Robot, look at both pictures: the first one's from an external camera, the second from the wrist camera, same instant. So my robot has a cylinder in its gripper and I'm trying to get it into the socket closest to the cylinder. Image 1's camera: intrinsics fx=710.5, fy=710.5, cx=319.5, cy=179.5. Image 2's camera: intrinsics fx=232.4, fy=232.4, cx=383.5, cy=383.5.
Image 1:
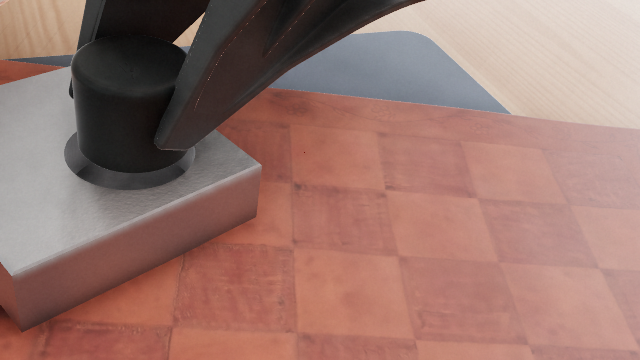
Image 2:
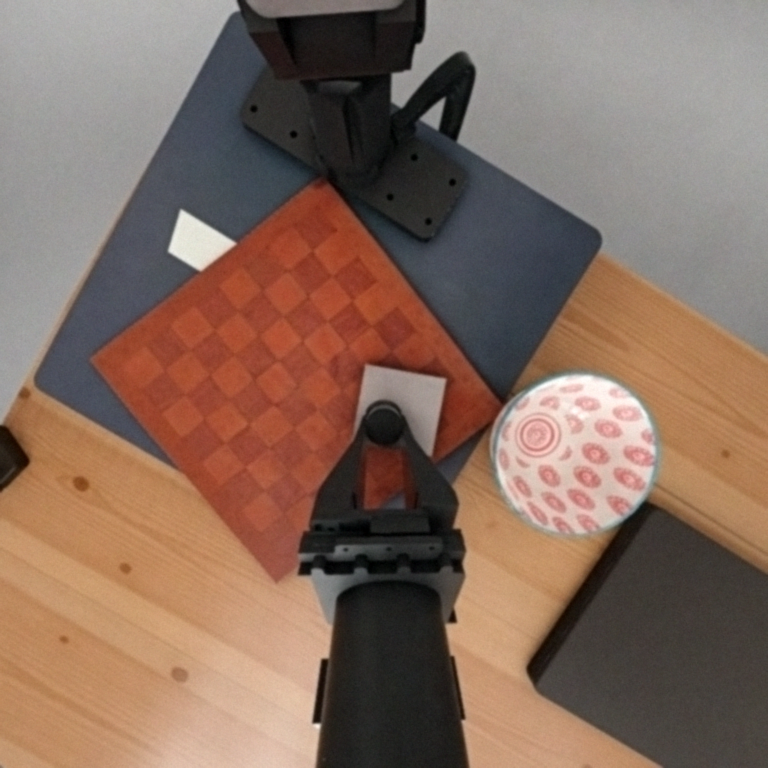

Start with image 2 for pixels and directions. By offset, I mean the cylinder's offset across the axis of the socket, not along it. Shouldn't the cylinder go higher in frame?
Yes
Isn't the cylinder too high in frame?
No
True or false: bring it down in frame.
False
